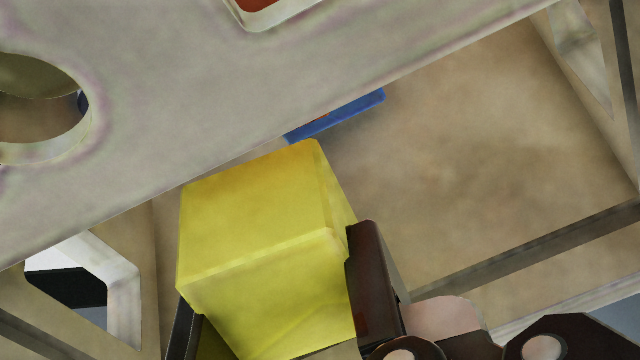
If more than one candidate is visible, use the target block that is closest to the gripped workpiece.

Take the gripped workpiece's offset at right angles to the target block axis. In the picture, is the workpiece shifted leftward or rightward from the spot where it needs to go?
It's shifted leftward.

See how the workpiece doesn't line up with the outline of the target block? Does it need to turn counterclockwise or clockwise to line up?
counterclockwise

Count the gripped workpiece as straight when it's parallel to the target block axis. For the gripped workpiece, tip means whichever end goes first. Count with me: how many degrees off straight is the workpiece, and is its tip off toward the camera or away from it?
11 degrees, away from the camera.

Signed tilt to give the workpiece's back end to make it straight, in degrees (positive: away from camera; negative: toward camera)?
+11°

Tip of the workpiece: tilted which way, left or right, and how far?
3° to the right

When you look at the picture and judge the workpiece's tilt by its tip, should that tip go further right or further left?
The tip should go further left.

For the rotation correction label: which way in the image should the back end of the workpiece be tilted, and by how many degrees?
Right, 3°

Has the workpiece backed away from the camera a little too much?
No

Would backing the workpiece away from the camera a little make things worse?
No
